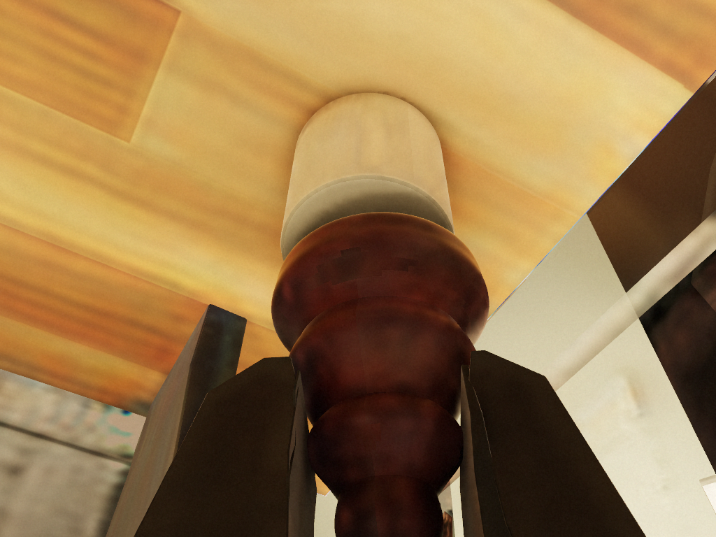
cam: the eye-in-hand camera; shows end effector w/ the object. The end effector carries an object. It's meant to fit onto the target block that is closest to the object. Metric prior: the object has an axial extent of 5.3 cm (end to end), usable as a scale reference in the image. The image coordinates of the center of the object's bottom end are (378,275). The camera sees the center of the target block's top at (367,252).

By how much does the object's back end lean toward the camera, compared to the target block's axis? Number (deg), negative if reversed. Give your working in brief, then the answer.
Leading end at (378,275)
30 mm back along its center line: (385,439)
If it were straight, that would be at (380,423)
The difference has a component of 18.0 px away from the camera
At about 4.85 px/mm, that's 18.0 / 4.85 = 3.7 mm
Its back end leans asin(3.7 / 30) = 7° that way, so its leading end points toward the camera
So: -7
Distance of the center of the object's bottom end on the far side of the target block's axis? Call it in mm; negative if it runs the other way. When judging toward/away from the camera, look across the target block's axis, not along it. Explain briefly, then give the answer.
Leading end at (378,275), target block at (367,252)
Gap along the axis ≈ 2.2 mm
Pushed straight on, it lands at (378,267)
Its miss has a component of 15.4 px away from the camera
Scale that way ≈ 4.82 px/mm
Offset = 15.4 / 4.82 = 3.2 mm
So: 3.2
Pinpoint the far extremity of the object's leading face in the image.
(378,334)
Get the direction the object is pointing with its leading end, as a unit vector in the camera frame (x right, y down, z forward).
[-0.01, -0.72, 0.70]
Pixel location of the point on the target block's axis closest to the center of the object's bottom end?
(367,260)
